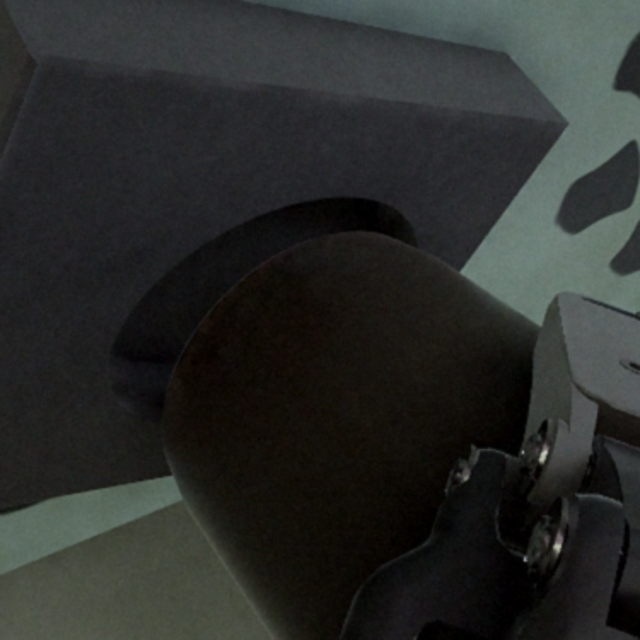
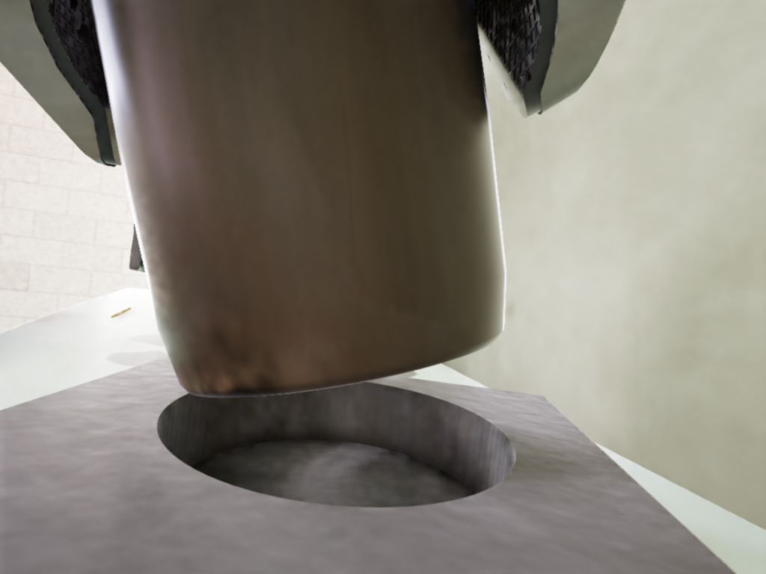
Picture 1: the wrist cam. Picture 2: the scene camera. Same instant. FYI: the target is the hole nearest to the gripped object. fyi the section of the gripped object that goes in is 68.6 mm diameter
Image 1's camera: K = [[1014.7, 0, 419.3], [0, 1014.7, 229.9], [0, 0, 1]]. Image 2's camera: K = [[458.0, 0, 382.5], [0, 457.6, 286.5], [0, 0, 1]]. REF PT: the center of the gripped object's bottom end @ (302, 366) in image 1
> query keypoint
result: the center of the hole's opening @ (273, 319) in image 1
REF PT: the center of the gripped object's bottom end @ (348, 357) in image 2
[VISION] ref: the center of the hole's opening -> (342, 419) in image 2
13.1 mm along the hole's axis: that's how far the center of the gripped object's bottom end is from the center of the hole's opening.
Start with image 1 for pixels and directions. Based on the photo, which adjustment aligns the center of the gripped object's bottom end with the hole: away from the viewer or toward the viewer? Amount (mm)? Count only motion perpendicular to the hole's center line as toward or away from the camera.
0 mm
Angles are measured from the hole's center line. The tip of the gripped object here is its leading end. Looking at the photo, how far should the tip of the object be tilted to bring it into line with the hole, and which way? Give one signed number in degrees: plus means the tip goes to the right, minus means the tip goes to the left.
12°
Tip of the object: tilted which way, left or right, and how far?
12° to the left
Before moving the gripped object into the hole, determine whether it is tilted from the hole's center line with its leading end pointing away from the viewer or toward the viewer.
Away
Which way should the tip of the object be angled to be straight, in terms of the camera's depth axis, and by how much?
Toward the camera, 11°
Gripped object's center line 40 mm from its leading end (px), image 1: (427, 491)
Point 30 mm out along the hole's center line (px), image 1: (339, 434)
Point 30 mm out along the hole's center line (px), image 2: (359, 276)
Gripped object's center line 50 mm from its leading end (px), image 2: (309, 119)
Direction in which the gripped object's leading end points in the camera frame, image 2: [0.16, 0.99, 0.00]
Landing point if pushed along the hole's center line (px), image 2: (340, 419)
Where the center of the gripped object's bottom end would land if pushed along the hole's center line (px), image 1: (274, 318)
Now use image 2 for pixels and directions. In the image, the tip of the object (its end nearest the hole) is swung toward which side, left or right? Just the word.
right
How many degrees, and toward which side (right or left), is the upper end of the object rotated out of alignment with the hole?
16° to the left
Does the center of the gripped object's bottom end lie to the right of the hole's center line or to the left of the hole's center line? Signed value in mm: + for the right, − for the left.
0
